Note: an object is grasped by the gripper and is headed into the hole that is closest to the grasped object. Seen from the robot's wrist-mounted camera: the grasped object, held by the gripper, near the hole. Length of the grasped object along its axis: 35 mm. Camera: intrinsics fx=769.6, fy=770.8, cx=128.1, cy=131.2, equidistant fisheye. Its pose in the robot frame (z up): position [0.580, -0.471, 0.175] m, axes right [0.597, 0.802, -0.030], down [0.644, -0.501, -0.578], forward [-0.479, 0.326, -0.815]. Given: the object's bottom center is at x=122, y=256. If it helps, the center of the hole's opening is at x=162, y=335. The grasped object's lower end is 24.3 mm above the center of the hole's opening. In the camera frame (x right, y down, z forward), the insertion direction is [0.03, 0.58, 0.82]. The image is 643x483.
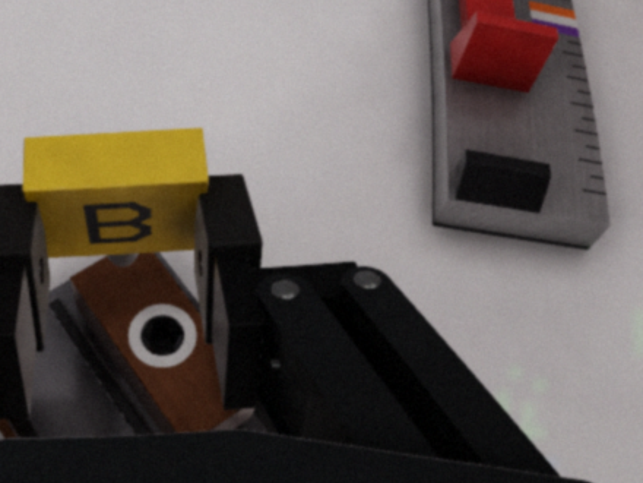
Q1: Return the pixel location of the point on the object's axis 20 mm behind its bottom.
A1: x=118, y=206
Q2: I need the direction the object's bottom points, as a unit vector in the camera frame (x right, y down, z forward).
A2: [0.03, 0.54, 0.84]
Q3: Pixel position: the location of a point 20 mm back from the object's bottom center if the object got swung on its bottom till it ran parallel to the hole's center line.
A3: x=118, y=200
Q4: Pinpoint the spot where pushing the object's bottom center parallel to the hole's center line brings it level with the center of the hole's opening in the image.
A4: x=127, y=306
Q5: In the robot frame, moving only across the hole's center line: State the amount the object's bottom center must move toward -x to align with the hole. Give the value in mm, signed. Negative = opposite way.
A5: -9.6
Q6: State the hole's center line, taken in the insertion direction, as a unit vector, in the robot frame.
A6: [0.00, 0.00, -1.00]
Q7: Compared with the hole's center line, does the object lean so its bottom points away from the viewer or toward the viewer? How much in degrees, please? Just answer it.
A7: 3° away
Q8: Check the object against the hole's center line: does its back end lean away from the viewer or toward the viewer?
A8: toward
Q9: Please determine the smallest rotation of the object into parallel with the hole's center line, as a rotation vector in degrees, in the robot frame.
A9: [-2, -2, 0]
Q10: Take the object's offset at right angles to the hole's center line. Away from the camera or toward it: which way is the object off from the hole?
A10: away
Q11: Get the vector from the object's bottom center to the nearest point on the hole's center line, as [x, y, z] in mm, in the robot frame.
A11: [9.6, 2.0, 0.0]
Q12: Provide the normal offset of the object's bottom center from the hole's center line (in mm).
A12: 9.8
